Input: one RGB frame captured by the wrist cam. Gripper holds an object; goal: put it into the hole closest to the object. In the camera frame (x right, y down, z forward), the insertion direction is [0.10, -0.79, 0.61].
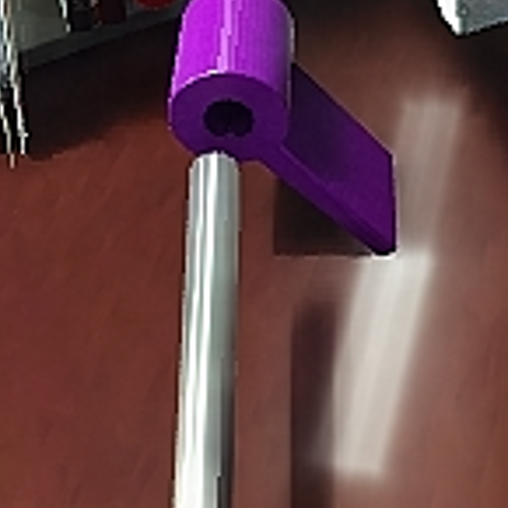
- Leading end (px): [215, 162]
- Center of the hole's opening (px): [228, 119]
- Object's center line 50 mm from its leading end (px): [208, 376]
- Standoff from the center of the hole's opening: 0.014 m
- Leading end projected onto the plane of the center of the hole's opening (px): [219, 118]
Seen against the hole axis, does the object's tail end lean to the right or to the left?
Right
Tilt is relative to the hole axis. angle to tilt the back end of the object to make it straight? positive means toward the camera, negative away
+6°
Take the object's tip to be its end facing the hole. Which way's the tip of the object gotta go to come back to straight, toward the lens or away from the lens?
Away
